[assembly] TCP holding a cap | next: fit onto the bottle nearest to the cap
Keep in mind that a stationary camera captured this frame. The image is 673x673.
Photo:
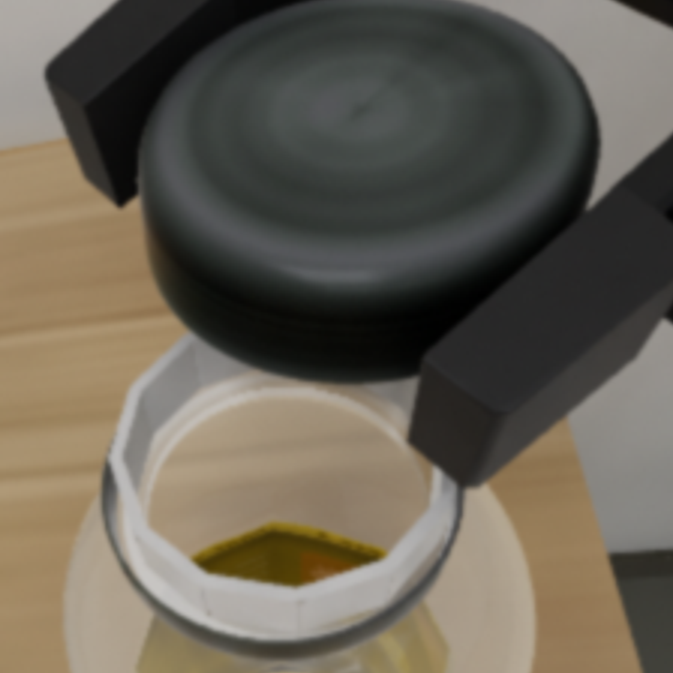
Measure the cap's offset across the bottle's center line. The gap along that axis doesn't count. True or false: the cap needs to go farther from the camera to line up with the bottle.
False
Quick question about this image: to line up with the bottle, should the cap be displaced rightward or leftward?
It should be displaced leftward.
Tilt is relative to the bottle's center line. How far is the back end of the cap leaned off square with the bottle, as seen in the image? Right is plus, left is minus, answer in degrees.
2°
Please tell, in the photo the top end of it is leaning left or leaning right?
right
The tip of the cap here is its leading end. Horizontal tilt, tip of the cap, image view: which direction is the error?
Left
